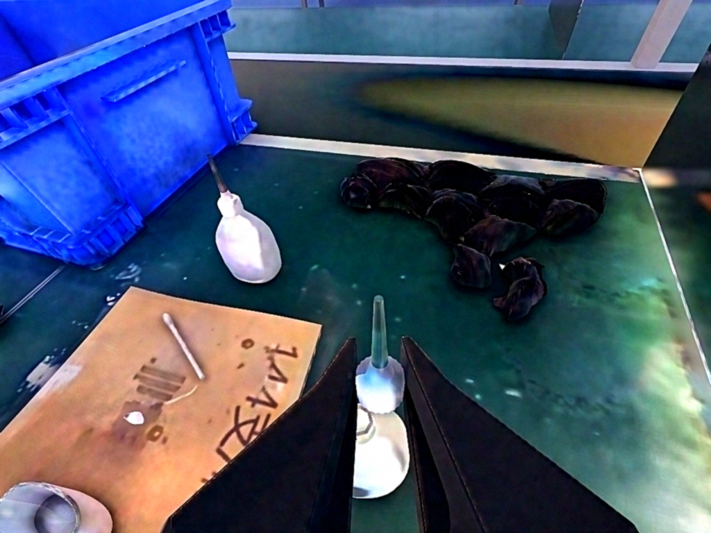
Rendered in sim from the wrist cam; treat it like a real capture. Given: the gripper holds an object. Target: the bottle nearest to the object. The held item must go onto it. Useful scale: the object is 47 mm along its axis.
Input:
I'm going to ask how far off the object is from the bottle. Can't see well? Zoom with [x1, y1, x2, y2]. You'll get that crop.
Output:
[280, 270, 460, 450]
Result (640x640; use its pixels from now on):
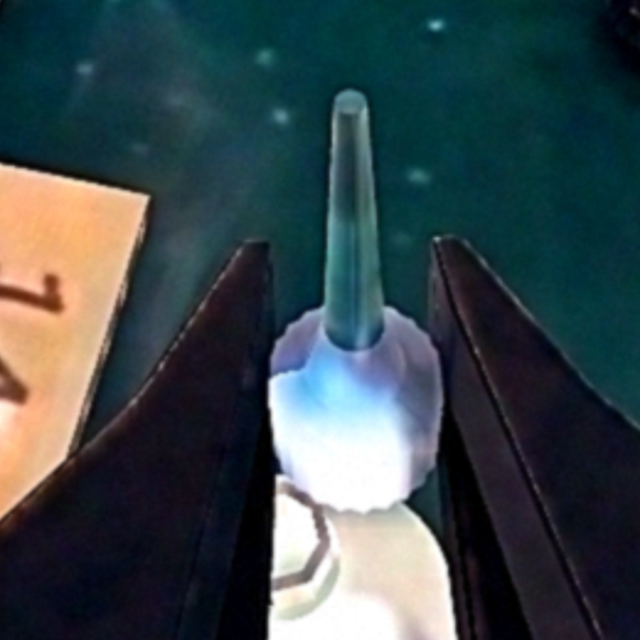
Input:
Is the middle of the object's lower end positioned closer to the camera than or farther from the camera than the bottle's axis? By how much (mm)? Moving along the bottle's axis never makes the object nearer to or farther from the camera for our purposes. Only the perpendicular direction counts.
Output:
1.5 mm closer
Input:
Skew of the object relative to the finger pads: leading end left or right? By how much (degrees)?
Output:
1 deg right
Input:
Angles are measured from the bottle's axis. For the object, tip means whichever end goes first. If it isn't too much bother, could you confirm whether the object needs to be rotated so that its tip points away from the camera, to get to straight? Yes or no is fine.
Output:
Yes
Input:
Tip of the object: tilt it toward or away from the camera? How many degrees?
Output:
Away, 6°
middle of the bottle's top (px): (277, 535)
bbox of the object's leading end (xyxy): [270, 351, 441, 515]
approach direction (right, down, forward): [0.07, 0.66, 0.75]
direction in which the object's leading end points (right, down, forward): [0.06, 0.73, 0.68]
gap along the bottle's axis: 33.6 mm
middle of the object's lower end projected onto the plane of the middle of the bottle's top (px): (358, 539)
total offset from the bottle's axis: 9.5 mm
